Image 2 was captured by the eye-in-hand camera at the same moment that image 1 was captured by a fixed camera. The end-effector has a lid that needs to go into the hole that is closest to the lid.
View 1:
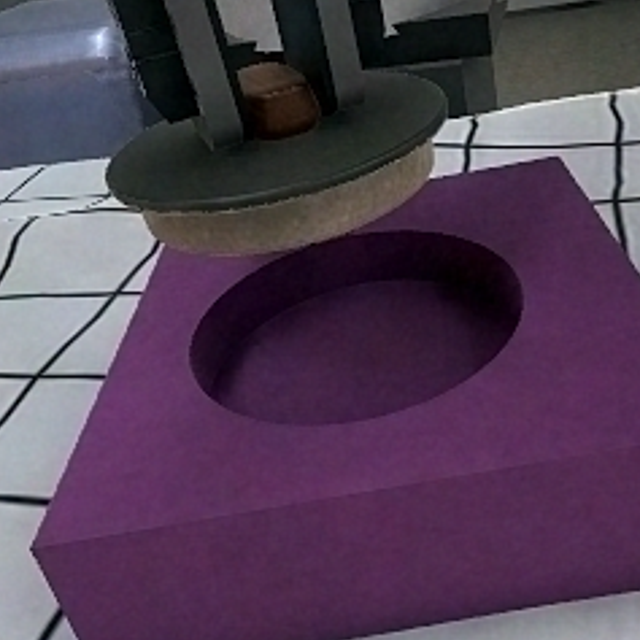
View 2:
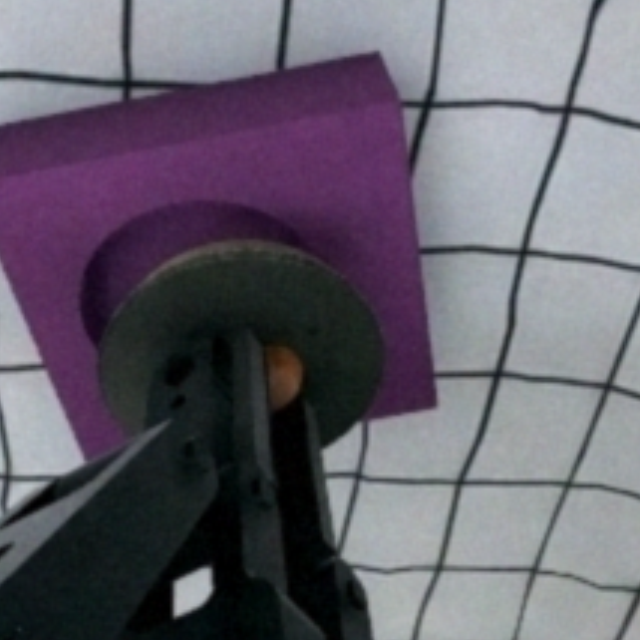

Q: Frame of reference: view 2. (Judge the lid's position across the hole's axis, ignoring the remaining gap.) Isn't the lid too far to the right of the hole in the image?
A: Yes
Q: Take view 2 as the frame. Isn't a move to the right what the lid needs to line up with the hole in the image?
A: No
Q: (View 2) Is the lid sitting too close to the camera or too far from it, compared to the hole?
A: Too close
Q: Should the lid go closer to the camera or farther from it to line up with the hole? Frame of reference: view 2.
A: Farther
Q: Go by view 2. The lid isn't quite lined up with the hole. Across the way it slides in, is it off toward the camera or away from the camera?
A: toward
